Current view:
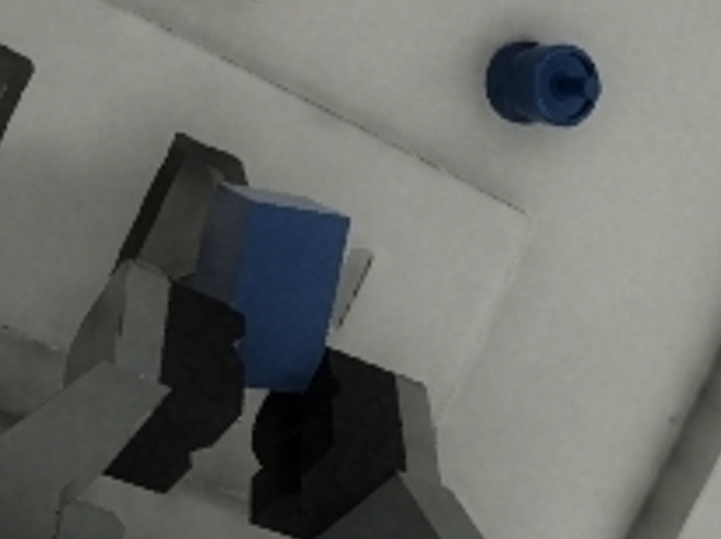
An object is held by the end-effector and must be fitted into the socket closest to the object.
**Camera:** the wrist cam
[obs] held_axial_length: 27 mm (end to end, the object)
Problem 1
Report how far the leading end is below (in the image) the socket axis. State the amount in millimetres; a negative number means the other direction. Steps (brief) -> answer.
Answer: Leading end at x=226, y=255, socket at x=188, y=224
Gap along the axis ≈ 11.1 mm
Pushed straight in, it lands at x=209, y=240
Its miss has a component of 16.8 px toward the bottom of the picture
Scale that way ≈ 6.55 px/mm
Offset = 16.8 / 6.55 = 2.6 mm
So: 2.6
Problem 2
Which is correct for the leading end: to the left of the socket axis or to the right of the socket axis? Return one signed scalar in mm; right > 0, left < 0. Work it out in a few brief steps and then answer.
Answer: Leading end at x=226, y=255, socket at x=188, y=224
Gap along the axis ≈ 11.1 mm
Pushed straight in, it lands at x=209, y=240
Its miss has a component of 20.9 px right
Scale that way ≈ 6.54 px/mm
Offset = 20.9 / 6.54 = 3.2 mm
So: 3.2
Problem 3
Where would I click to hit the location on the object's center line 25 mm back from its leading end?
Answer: x=279, y=297
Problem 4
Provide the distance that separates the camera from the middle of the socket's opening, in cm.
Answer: 14.1 cm
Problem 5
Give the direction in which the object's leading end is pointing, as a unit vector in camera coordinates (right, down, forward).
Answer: [-0.25, -0.08, 0.97]
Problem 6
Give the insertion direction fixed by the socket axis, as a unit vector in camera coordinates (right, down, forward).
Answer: [-0.23, -0.08, 0.97]
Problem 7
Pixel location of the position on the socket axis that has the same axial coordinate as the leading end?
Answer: x=203, y=238
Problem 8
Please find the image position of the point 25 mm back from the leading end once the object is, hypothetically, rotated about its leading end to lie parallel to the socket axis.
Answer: x=276, y=298
